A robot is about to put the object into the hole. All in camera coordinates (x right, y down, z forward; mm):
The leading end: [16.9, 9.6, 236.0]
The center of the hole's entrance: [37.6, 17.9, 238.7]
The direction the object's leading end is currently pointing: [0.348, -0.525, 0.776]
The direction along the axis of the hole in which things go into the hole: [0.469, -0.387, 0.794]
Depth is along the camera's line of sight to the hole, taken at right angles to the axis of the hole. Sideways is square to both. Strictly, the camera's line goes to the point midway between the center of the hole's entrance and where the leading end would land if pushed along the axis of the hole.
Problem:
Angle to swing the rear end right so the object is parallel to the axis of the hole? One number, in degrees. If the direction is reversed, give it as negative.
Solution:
-10

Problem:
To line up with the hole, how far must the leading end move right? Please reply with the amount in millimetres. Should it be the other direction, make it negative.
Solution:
20.5

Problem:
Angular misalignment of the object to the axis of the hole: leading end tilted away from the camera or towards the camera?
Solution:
Towards
